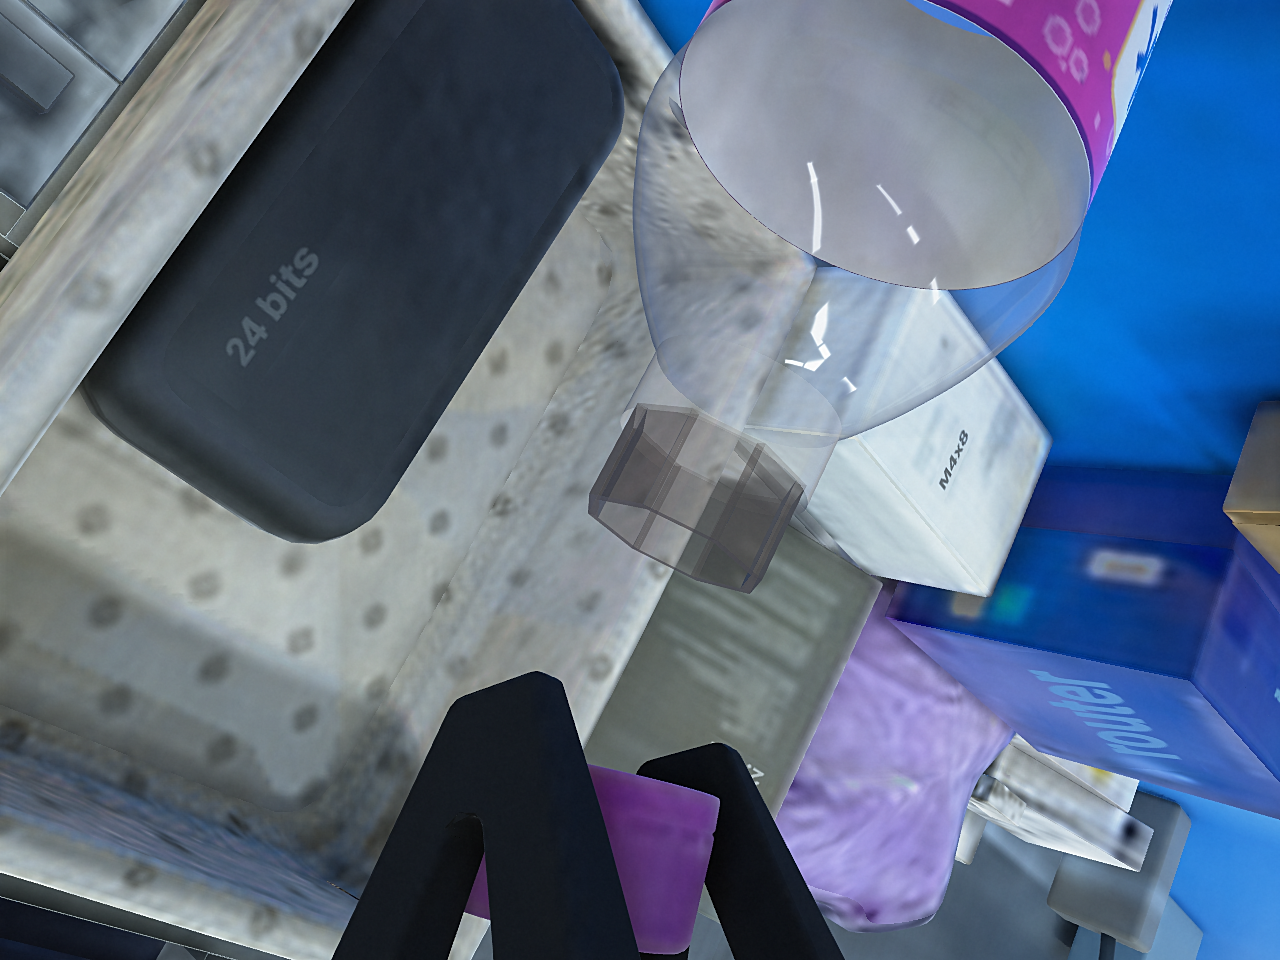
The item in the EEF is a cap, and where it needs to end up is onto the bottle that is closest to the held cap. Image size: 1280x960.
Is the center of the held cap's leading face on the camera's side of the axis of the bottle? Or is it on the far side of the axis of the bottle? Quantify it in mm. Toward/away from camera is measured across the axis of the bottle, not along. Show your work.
Leading end at [592, 771], bottle at [671, 545]
Gap along the axis ≈ 28.5 mm
Pushed straight on, it lands at [698, 557]
Its miss has a component of 1.0 px towards the camera
Scale that way ≈ 1.95 px/mm
Offset = 1.0 / 1.95 = 0.5 mm
So: Camera's side, 0.5 mm
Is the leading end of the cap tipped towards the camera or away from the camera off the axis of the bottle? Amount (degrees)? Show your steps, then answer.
If it were straight, the cap would be seen about 88° from end-on
It's seen about 87° from end-on
Its back end leans 88 - 87 = 1° towards the camera, so its leading end points away from the camera
So: Away, 1°
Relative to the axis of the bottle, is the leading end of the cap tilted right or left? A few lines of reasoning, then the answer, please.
Leading end at [592, 771]
10 mm back along its center line: [573, 860]
If it were straight, that would be at [552, 853]
The difference has a component of 22.4 px right
At about 8.87 px/mm, that's 22.4 / 8.87 = 2.5 mm
Its back end leans asin(2.5 / 10) = 14° that way, so its leading end points left
So: Left
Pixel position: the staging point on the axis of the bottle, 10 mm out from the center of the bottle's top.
[635, 616]
